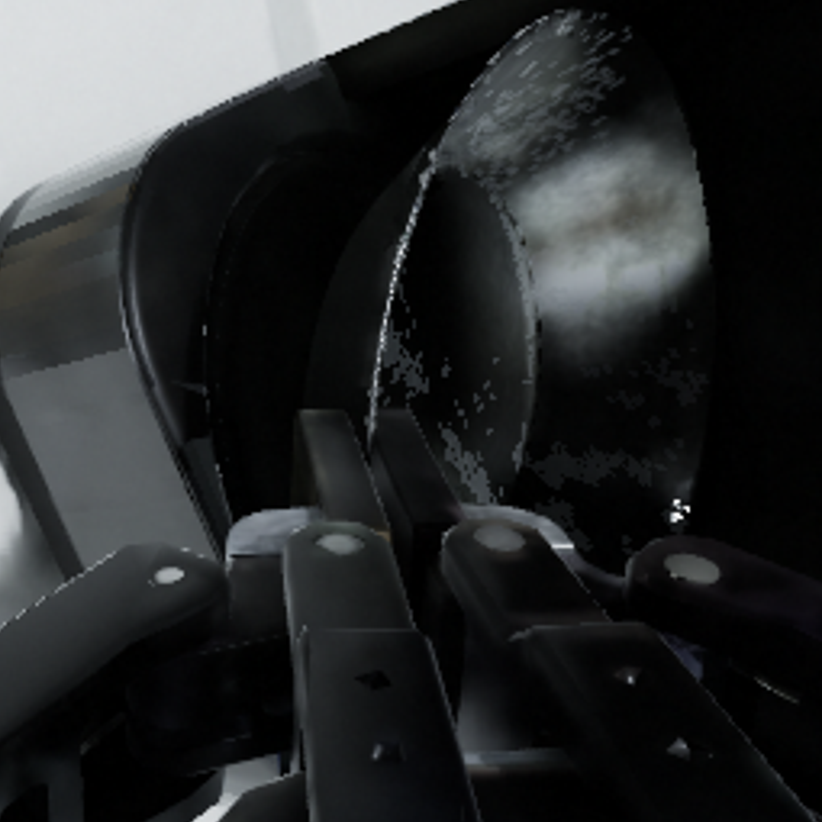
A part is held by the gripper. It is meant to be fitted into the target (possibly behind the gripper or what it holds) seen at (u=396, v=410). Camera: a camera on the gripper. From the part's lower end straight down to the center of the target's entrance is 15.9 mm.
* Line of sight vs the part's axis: 59 deg

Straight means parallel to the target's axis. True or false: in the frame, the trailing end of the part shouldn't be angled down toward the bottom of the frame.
True

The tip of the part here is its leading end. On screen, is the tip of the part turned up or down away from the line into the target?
up

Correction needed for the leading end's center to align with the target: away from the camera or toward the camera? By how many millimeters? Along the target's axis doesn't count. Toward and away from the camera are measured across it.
11.0 mm away

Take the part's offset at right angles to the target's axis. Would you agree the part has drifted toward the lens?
Yes
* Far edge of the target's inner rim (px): [524, 386]
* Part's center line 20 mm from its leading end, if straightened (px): [530, 374]
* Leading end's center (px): [433, 392]
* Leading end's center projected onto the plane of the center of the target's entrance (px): [364, 404]

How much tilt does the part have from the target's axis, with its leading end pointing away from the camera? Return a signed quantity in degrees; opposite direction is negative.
+1
